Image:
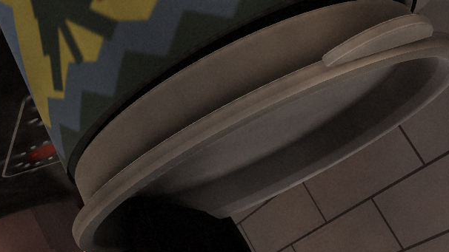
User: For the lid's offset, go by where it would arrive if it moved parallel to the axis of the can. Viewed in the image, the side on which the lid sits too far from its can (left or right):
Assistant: Left
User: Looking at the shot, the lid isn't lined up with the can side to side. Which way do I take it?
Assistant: Right
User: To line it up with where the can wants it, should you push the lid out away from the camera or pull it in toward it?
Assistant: Push out
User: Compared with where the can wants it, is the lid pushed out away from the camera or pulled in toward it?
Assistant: Pulled in
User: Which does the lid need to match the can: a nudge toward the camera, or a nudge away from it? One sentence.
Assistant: It needs a nudge away from the camera.
